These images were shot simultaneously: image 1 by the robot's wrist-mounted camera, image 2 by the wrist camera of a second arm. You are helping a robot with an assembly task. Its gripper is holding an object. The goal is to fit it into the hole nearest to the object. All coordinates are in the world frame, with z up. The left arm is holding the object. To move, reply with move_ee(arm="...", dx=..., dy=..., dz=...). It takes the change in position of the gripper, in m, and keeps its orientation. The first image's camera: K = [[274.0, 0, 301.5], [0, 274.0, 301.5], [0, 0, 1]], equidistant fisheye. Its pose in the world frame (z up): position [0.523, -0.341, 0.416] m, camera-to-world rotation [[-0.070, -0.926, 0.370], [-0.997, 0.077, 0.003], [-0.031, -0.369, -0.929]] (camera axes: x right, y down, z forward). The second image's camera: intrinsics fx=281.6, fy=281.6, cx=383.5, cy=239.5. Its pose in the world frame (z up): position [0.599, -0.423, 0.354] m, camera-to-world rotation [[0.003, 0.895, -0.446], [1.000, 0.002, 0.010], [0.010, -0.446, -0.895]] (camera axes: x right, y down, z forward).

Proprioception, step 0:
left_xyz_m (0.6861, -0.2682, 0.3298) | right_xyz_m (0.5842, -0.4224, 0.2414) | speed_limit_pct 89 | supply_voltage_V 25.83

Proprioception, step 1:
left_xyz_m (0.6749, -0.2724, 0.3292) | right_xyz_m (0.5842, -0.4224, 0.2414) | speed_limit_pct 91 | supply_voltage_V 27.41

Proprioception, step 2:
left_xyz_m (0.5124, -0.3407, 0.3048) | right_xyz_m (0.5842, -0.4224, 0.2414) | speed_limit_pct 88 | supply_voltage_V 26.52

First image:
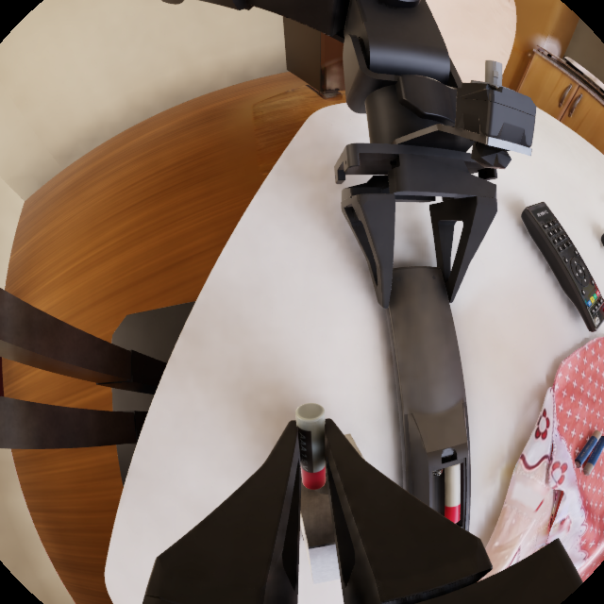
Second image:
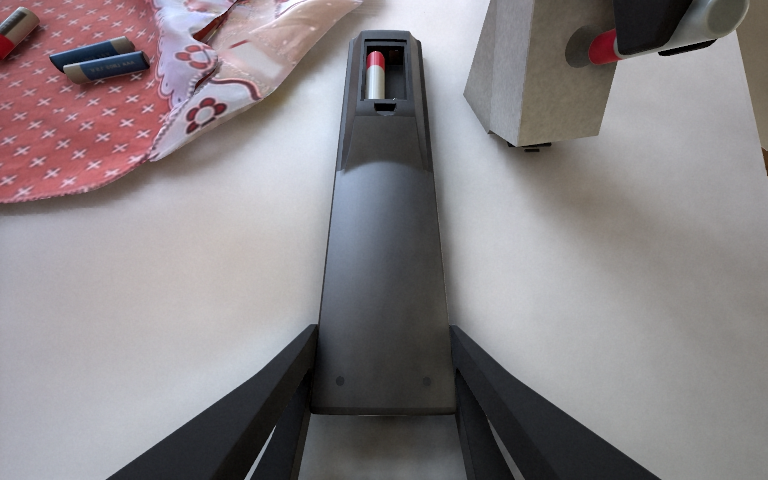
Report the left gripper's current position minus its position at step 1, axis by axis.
(-0.1625, -0.0683, -0.0244)
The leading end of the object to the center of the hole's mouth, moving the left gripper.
move_ee(arm="left", dx=-0.0008, dy=-0.0061, dz=0.0006)
